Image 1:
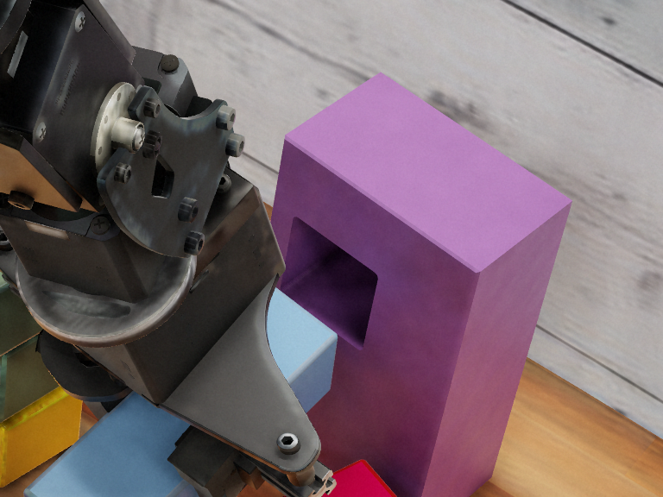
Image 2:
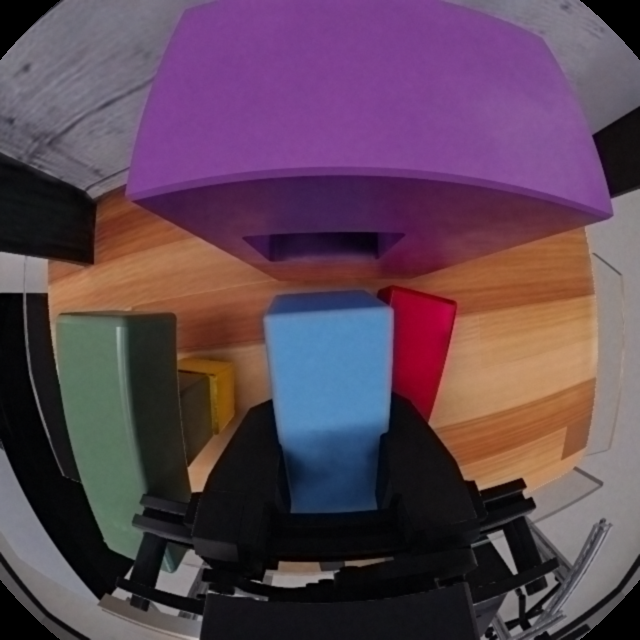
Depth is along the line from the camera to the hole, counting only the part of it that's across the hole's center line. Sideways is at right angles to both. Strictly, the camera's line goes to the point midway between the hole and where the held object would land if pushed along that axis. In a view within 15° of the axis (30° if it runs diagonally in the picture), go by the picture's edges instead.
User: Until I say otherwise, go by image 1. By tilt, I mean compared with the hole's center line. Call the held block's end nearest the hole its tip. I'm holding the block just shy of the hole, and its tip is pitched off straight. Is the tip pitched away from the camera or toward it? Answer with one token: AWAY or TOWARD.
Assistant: TOWARD

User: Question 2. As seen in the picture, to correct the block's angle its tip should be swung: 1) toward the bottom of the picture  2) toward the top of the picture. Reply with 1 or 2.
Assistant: 1

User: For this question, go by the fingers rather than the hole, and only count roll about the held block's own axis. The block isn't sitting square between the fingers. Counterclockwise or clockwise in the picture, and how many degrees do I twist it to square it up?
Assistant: Counterclockwise, 5°

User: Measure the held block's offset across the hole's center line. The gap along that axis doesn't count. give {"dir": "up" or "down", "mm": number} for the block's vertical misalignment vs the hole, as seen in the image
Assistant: {"dir": "down", "mm": 4.9}

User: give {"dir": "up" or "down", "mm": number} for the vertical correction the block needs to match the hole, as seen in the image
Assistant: {"dir": "up", "mm": 4.9}

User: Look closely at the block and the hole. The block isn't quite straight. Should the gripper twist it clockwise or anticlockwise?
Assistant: anticlockwise

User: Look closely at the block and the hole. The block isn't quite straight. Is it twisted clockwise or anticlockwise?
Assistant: clockwise

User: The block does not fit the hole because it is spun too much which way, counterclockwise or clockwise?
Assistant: clockwise

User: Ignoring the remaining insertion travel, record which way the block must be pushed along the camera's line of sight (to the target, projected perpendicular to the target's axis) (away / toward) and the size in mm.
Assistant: Toward, 9.6 mm

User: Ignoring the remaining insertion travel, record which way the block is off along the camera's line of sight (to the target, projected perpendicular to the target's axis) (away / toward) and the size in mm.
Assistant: Away, 9.6 mm

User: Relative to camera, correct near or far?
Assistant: Near
